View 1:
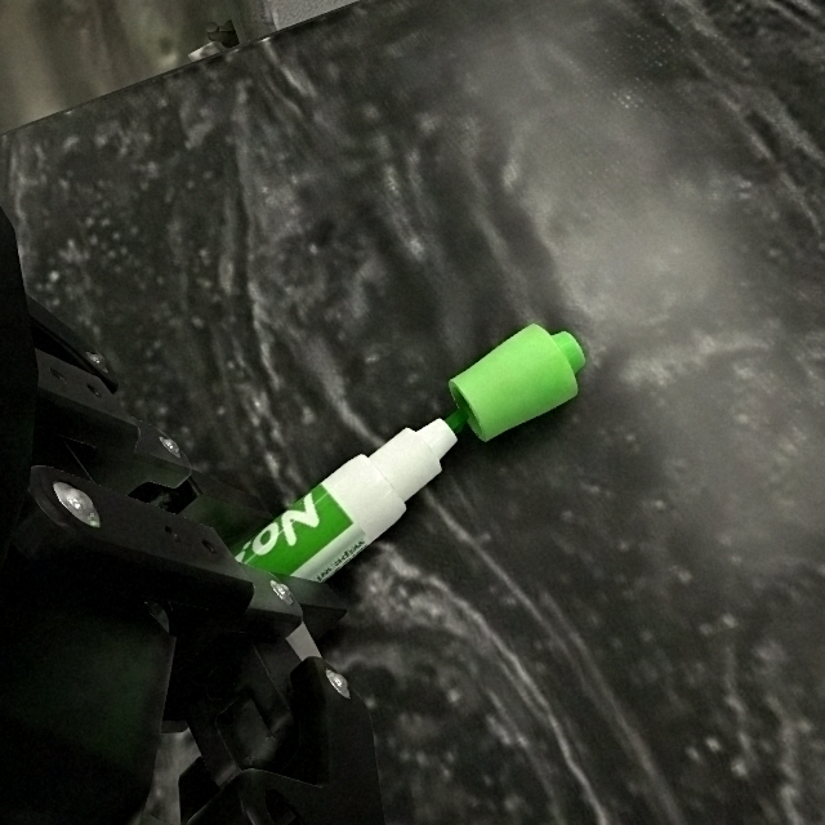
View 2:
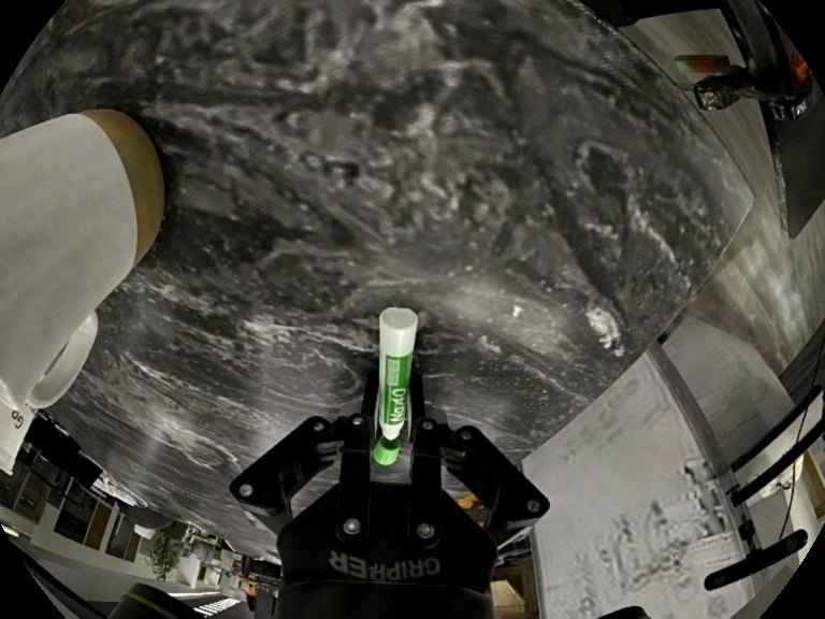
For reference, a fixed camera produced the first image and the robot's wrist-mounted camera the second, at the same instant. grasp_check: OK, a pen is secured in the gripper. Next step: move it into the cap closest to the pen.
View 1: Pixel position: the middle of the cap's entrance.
[466, 411]
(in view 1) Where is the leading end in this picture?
[465, 413]
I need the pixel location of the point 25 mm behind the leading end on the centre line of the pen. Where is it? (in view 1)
[376, 485]
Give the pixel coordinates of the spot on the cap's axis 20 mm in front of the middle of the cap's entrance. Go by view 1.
[388, 458]
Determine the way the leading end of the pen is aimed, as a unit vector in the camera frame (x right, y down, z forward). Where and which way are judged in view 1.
[0.77, -0.62, 0.17]
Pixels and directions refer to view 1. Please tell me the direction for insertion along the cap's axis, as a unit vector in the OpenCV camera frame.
[0.86, -0.50, 0.12]
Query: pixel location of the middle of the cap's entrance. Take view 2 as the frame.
[390, 441]
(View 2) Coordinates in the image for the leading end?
[390, 440]
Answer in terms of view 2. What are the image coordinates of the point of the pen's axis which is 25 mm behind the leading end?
[391, 422]
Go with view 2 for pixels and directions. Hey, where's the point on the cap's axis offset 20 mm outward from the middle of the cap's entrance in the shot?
[395, 428]
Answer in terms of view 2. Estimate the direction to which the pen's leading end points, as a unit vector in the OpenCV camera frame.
[-0.09, 0.80, 0.60]
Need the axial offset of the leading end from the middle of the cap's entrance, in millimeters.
0.5
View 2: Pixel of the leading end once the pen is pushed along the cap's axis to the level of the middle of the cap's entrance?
[390, 441]
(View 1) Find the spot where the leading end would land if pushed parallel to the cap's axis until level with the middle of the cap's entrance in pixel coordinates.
[467, 412]
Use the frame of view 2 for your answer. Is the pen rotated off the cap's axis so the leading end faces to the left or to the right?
Right
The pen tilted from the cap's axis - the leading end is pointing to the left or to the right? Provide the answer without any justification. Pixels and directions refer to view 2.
Right
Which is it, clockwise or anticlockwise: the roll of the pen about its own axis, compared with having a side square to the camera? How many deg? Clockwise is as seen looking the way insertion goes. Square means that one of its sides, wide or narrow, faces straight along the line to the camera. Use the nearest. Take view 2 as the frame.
Can't tell exactly from this view: probably between 18° clockwise and 13° anticlockwise. I'd look again from closer, or from another side.
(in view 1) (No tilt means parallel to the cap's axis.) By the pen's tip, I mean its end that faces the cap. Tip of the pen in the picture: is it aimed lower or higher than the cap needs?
higher
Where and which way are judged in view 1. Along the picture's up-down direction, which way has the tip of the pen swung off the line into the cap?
Upward
